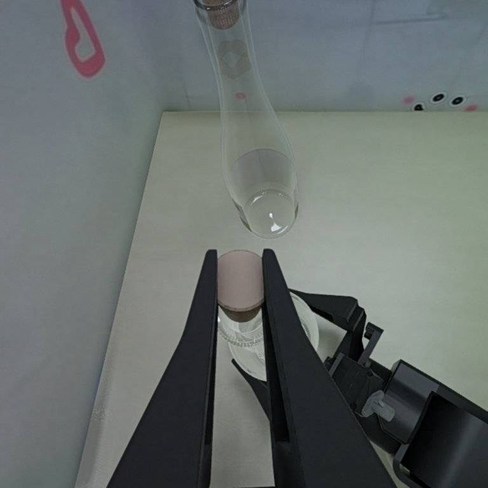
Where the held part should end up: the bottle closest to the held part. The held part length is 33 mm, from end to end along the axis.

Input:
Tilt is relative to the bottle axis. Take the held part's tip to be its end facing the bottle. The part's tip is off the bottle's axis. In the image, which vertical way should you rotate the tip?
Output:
Up
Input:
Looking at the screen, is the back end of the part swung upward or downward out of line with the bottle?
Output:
upward
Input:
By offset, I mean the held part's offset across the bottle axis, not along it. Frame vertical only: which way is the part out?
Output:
Toward the top
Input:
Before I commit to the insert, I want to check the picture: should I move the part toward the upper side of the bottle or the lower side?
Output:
Move it toward the lower side in the picture.
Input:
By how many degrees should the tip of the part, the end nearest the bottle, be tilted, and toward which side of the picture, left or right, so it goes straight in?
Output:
9° to the right
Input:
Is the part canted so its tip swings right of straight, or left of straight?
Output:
Left
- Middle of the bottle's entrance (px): (242, 308)
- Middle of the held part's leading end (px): (241, 303)
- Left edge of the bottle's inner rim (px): (217, 309)
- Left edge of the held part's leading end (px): (222, 303)
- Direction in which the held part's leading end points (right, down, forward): [0.01, 0.42, 0.91]
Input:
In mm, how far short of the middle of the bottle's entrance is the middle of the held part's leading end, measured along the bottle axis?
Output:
Hard to tell when looking along the axis: about 0 to 10 mm. A side view would help.
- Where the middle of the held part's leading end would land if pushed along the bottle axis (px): (242, 304)
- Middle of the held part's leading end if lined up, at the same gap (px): (241, 308)
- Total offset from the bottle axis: 1.9 mm
